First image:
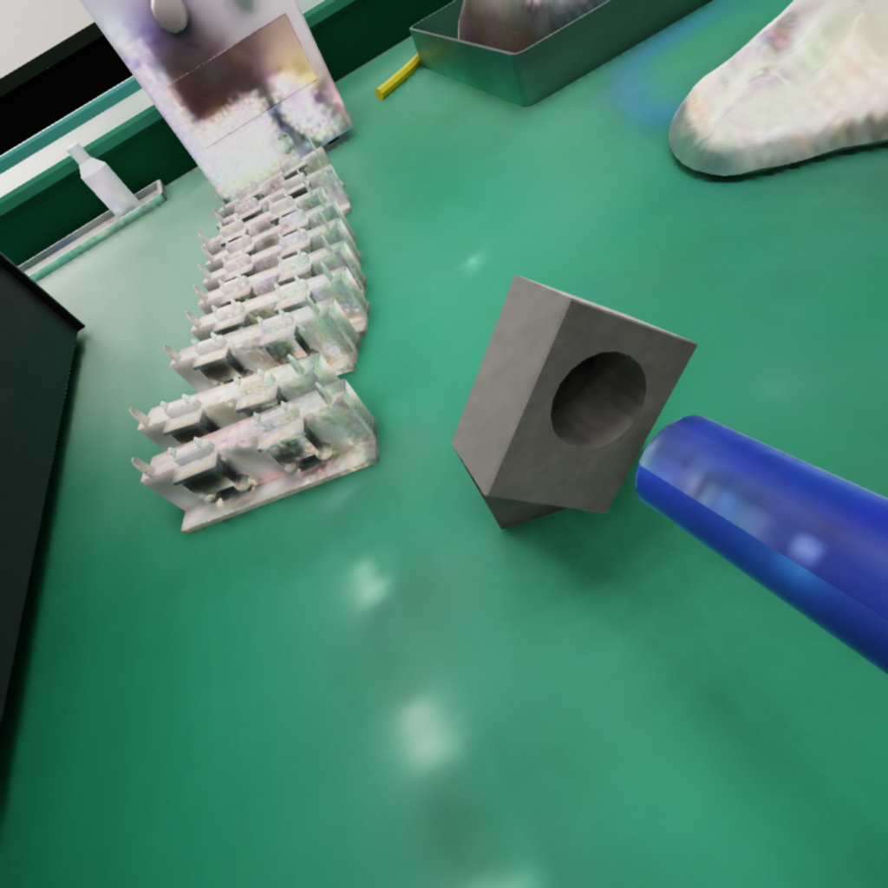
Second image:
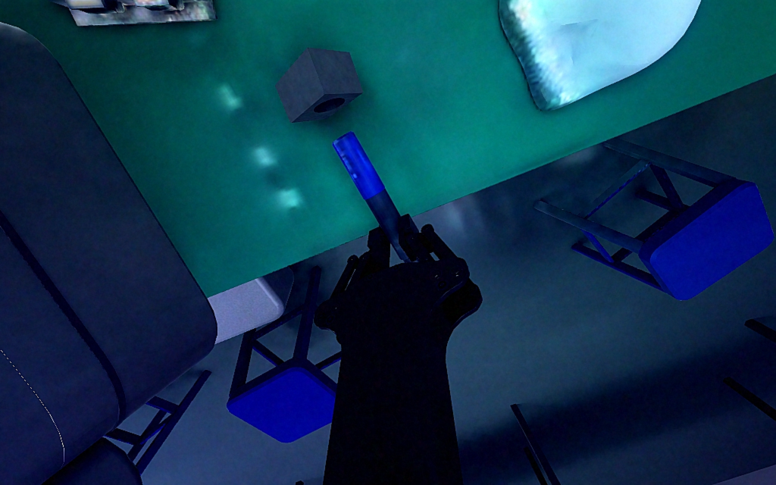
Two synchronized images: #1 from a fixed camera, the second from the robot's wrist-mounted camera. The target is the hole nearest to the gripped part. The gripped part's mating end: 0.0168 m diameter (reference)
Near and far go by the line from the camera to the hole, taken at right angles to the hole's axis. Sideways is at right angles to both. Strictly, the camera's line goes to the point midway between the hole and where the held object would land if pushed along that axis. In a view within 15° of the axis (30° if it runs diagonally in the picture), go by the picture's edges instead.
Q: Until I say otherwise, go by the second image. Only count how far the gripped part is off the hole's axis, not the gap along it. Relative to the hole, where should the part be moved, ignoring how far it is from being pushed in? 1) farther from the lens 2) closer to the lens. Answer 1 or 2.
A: 2
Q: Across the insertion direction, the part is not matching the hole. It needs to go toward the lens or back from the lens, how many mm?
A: Toward the lens, 2.0 mm.
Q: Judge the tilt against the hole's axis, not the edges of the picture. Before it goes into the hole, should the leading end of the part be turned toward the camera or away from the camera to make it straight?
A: away
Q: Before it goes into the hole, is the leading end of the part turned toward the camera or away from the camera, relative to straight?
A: toward
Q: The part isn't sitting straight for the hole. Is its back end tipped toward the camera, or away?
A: Away
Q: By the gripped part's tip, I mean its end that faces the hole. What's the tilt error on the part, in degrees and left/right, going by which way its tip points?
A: 10° left
